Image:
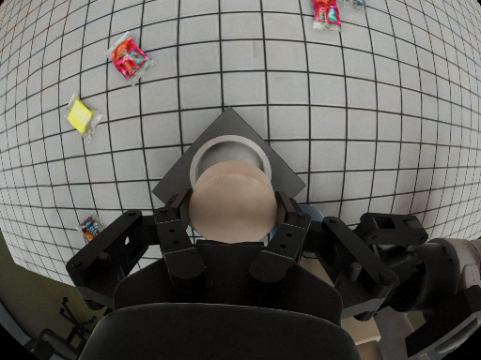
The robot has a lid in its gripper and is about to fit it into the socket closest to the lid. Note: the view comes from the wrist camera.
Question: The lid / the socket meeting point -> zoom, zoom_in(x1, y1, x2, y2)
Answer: zoom_in(150, 100, 300, 250)
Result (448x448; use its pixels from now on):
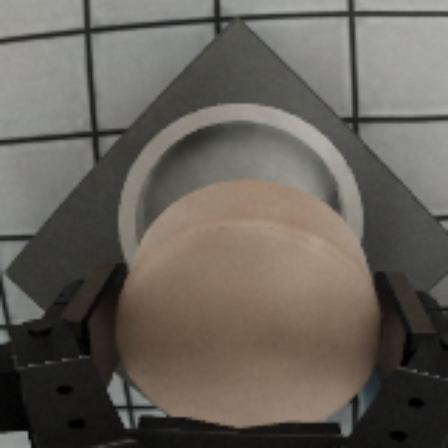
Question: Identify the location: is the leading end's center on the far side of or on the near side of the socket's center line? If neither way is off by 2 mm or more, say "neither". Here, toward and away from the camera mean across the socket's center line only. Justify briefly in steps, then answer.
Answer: Leading end at (250, 289), socket at (240, 227)
Gap along the axis ≈ 31.0 mm
Pushed straight in, it lands at (252, 255)
Its miss has a component of 26.8 px to the far side
Scale that way ≈ 3.05 px/mm
Offset = 26.8 / 3.05 = 8.8 mm
Answer: Far side
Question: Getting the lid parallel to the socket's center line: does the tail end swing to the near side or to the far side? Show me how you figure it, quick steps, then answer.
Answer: If it were straight, the lid would be seen about 21° from end-on
It's seen about 31° from end-on
Its tail end leans 31 - 21 = 10° to the far side, so its leading end points to the near side
Answer: Near side
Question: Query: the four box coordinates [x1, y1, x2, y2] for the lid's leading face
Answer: [133, 178, 367, 380]
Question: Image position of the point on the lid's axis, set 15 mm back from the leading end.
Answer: (248, 321)
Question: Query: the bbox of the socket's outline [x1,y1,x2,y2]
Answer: [135, 121, 346, 324]
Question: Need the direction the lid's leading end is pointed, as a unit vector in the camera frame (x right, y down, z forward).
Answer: [0.00, -0.45, 0.89]
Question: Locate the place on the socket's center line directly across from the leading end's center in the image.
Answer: (235, 256)
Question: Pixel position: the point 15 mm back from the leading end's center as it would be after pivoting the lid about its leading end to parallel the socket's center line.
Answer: (249, 310)
